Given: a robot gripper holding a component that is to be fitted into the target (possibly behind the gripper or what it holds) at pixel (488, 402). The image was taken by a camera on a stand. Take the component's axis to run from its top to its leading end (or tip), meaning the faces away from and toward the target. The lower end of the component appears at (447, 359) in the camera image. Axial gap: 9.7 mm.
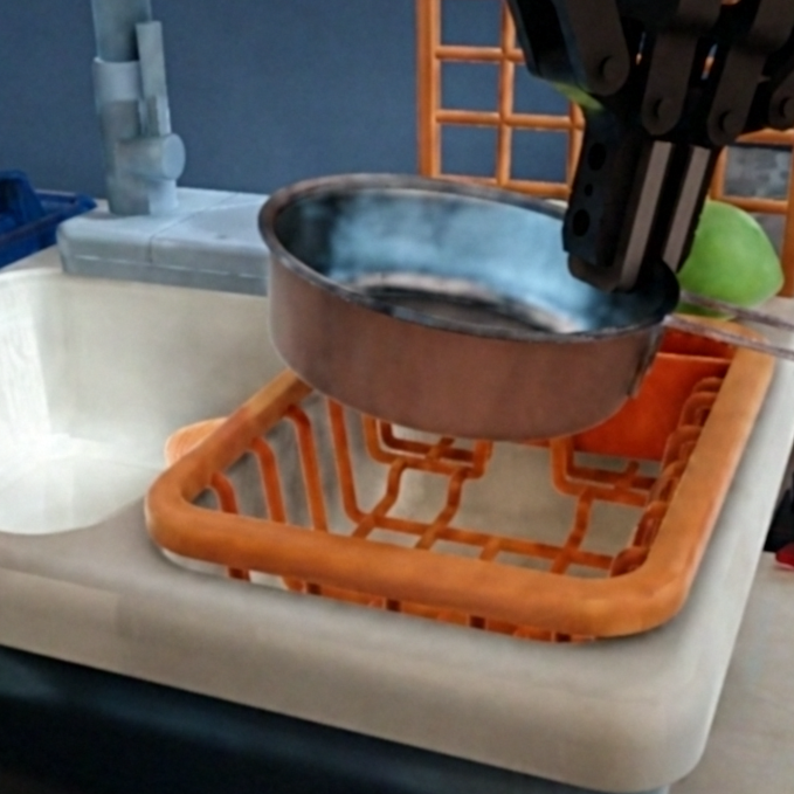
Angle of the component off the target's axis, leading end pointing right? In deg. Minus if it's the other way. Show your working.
Leading end at (447, 359)
20 mm back along its center line: (462, 283)
If it were straight, that would be at (447, 280)
The difference has a component of 15.3 px right
At about 4.24 px/mm, that's 15.3 / 4.24 = 3.6 mm
Its top leans asin(3.6 / 20) = 10° that way, so its leading end points left
So: -10

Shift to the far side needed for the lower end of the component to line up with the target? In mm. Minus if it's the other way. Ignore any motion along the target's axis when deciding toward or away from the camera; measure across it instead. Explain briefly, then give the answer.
Leading end at (447, 359), target at (488, 402)
Gap along the axis ≈ 9.7 mm
Pushed straight in, it lands at (447, 395)
Its miss has a component of 6.0 px to the far side
Scale that way ≈ 1.62 px/mm
Offset = 6.0 / 1.62 = 3.7 mm
So: -3.7

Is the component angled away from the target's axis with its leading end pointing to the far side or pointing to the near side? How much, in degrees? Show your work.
If it were straight, the component would be seen about 69° from end-on
It's seen about 66° from end-on
Its top leans 69 - 66 = 3° to the near side, so its leading end points to the far side
So: far side, 3°

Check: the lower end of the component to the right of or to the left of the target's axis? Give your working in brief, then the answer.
Leading end at (447, 359), target at (488, 402)
Gap along the axis ≈ 9.7 mm
Pushed straight in, it lands at (447, 395)
Its miss has a component of 40.9 px left
Scale that way ≈ 4.09 px/mm
Offset = 40.9 / 4.09 = 10.0 mm
So: left
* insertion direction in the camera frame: [0.02, 0.90, 0.44]
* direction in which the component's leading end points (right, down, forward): [-0.16, 0.86, 0.48]
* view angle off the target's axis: 67°
